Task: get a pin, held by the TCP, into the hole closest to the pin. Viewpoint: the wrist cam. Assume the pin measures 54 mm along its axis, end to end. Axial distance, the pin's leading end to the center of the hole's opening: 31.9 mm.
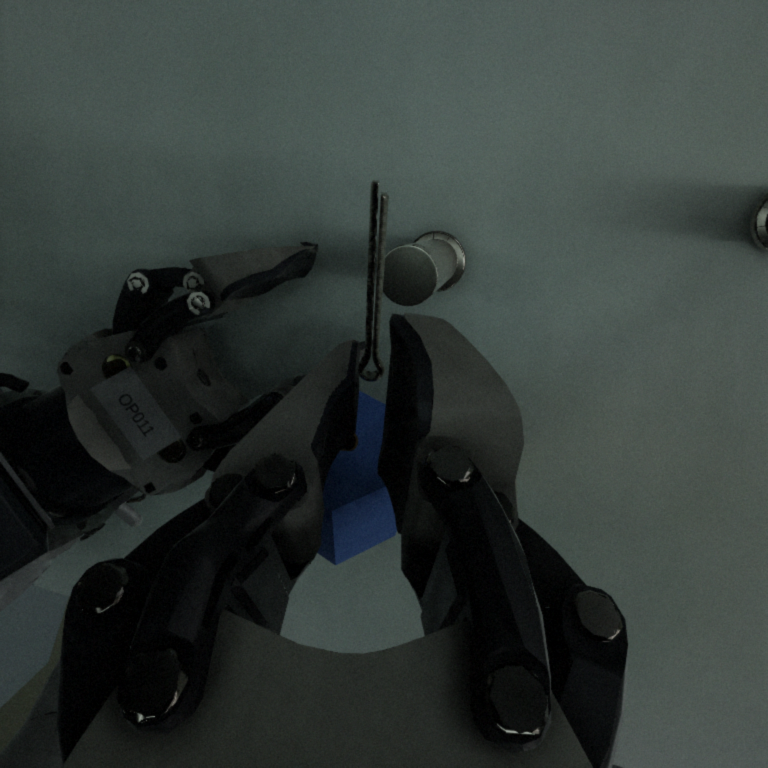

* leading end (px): [370, 380]
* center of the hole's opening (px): [340, 440]
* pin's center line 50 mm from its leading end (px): [379, 200]
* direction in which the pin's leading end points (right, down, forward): [-0.06, 0.79, 0.60]
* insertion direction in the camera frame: [-0.06, 0.65, 0.76]
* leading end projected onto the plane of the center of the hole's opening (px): [367, 441]
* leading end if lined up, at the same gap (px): [338, 379]
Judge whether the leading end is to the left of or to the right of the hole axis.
right
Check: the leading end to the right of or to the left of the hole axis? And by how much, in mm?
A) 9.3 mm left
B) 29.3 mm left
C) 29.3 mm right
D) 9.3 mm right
D
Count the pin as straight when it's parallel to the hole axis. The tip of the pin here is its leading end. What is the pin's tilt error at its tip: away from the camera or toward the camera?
The tip is off by 12° toward the camera.
